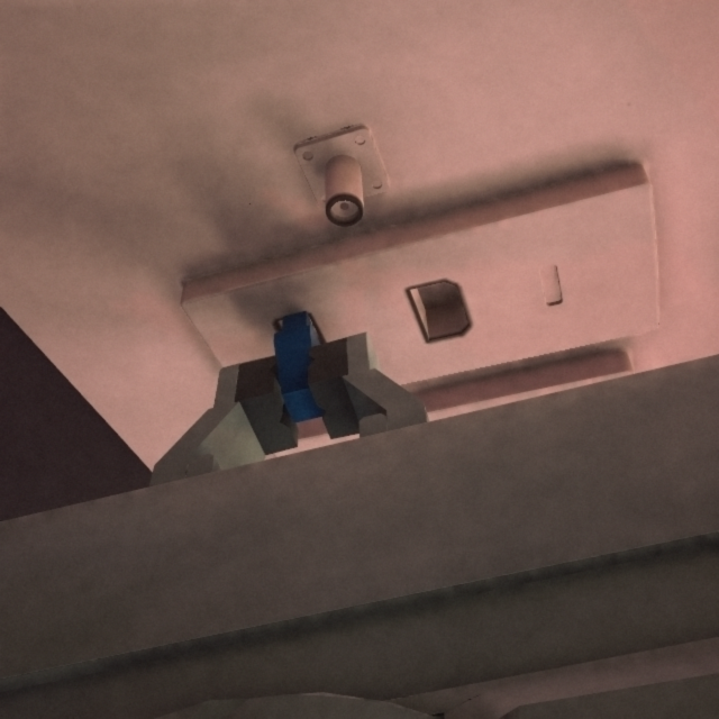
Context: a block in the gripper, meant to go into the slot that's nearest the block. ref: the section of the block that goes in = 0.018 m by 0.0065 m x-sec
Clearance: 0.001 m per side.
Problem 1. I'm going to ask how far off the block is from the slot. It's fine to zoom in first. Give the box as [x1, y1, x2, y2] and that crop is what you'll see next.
[220, 200, 470, 450]
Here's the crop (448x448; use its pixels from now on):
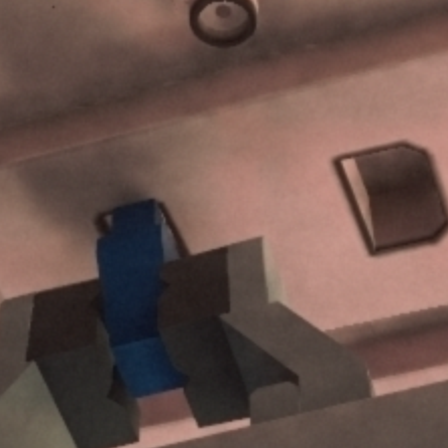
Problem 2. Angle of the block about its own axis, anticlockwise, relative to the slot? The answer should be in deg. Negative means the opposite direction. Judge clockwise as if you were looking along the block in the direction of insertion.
-1
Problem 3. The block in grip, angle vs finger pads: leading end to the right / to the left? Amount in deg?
0°
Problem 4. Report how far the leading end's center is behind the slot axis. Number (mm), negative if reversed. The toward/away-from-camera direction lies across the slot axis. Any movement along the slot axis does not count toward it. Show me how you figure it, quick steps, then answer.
Leading end at (153, 250), slot at (153, 256)
Gap along the axis ≈ 2.7 mm
Pushed straight in, it lands at (154, 237)
Its miss has a component of 18.8 px toward the viewer
Scale that way ≈ 4.59 px/mm
Offset = 18.8 / 4.59 = 4.1 mm
Answer: -4.1
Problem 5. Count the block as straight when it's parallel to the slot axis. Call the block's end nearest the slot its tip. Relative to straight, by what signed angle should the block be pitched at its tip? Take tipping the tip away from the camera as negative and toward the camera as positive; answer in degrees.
+11°
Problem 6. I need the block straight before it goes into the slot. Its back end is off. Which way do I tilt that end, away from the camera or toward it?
Away from the camera.
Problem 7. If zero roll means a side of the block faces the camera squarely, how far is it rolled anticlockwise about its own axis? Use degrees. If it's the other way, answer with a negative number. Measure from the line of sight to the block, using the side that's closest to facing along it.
20
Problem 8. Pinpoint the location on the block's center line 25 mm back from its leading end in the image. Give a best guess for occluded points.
(152, 361)
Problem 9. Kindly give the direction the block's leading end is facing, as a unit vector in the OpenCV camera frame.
[-0.04, -0.61, 0.79]
